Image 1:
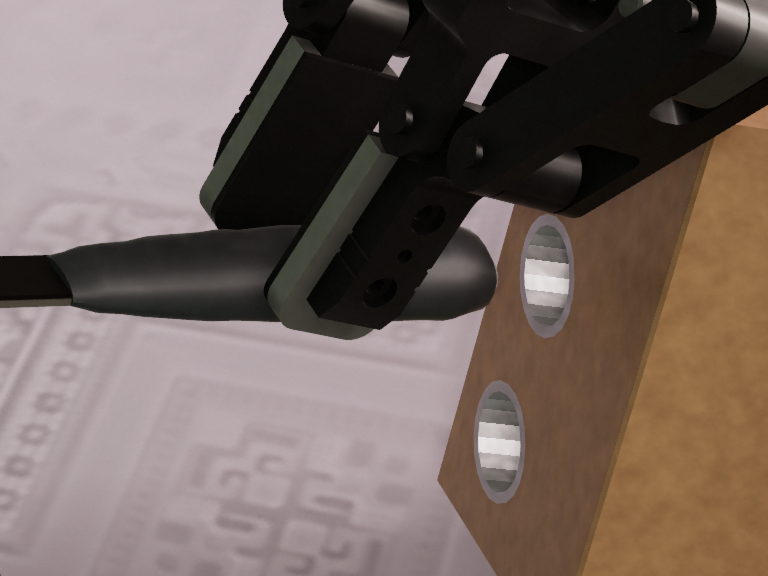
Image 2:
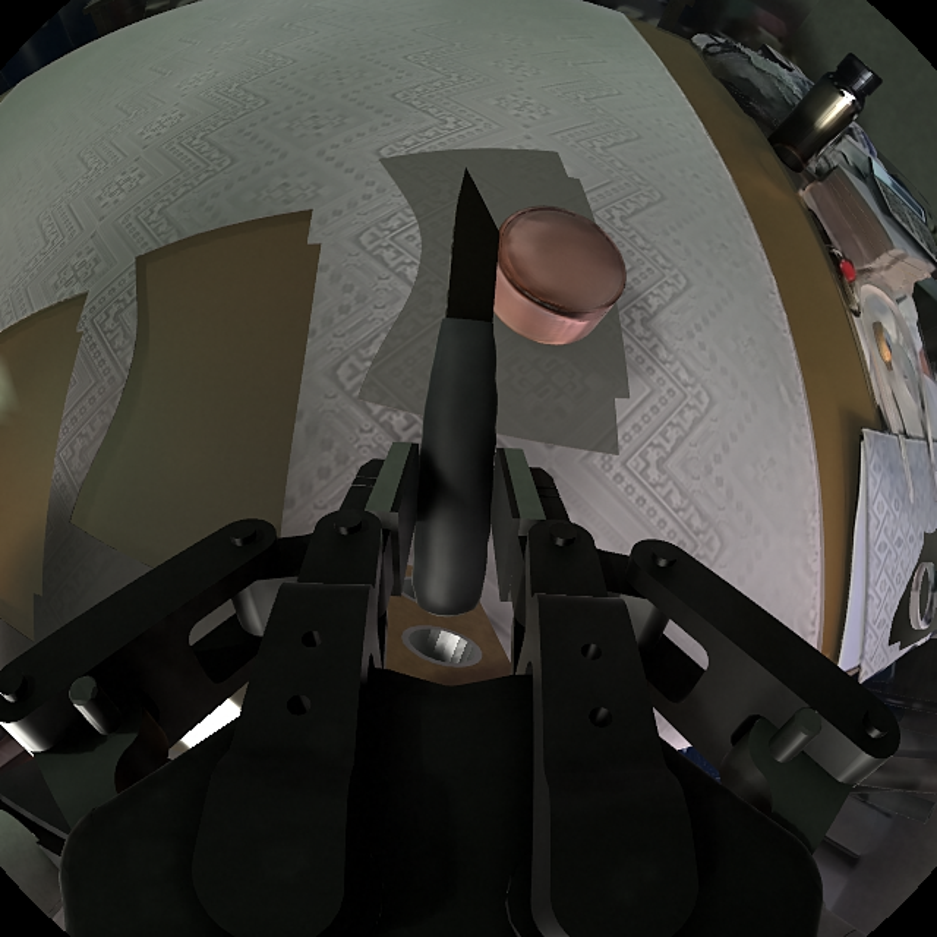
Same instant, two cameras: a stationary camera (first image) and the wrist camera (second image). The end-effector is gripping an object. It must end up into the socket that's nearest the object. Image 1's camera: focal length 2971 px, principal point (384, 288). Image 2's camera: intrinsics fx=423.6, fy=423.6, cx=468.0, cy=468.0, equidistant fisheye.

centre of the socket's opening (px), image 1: (546, 275)
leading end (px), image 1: (482, 268)
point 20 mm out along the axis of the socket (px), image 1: (447, 263)
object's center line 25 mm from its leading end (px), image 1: (365, 270)
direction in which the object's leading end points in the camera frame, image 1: [0.86, -0.02, 0.51]
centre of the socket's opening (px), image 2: (442, 645)
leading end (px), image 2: (445, 611)
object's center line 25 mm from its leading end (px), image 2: (452, 537)
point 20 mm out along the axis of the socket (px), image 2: (461, 596)
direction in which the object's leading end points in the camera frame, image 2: [-0.10, 0.97, 0.21]
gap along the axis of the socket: 1.5 cm
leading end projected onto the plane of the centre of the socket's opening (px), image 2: (432, 646)
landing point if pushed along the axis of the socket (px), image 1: (554, 277)
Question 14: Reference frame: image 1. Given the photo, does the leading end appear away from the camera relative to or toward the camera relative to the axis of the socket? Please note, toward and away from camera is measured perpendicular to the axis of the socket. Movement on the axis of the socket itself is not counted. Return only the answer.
toward
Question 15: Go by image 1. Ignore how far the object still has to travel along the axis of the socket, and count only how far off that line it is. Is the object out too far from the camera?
No
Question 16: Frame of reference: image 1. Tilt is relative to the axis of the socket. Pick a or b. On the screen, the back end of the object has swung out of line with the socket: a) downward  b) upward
a
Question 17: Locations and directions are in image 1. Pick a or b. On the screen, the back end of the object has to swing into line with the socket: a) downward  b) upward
b
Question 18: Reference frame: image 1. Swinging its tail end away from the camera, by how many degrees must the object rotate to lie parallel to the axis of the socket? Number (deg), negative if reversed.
+11
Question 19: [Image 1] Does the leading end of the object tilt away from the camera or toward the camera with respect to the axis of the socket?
away
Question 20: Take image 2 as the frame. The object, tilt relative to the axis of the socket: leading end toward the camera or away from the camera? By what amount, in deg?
2° away
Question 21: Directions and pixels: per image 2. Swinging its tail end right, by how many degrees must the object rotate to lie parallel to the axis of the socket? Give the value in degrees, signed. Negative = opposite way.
+13
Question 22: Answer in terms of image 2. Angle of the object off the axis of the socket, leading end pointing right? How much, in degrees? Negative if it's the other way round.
+13
